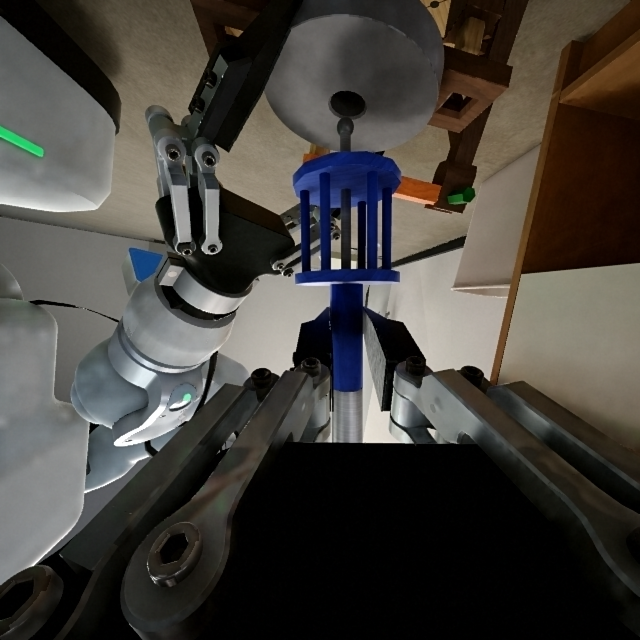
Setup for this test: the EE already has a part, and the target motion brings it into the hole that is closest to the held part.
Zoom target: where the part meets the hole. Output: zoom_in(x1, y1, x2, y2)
zoom_in(280, 60, 430, 210)
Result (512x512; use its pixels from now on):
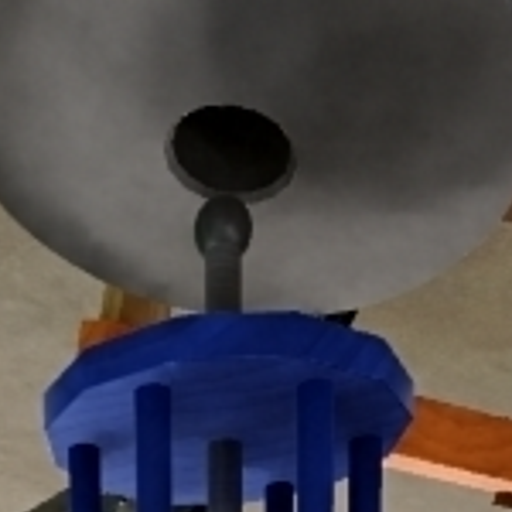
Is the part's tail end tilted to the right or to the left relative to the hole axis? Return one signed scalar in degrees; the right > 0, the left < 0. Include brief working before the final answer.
Leading end at [222, 199]
30 mm back along its center line: [224, 430]
If it were straight, that would be at [186, 427]
The difference has a component of 37.5 px to the right
At about 7.21 px/mm, that's 37.5 / 7.21 = 5.2 mm
Its tail end leans asin(5.2 / 30) = 10° that way, so its leading end points to the left
Final answer: 10
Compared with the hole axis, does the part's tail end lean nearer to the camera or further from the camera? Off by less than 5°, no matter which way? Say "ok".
ok
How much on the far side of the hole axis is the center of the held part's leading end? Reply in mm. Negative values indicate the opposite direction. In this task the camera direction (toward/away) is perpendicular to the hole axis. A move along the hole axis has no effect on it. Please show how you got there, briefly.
Leading end at [222, 199], hole at [230, 158]
Gap along the axis ≈ 8.2 mm
Pushed straight in, it lands at [232, 135]
Its miss has a component of 23.0 px nearer to the camera
Scale that way ≈ 5.46 px/mm
Offset = 23.0 / 5.46 = 4.2 mm
Final answer: -4.2
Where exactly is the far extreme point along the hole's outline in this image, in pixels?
[223, 200]
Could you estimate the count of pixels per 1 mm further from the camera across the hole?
5.3
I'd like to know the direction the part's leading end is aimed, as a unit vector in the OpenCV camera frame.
[-0.02, -1.00, -0.10]
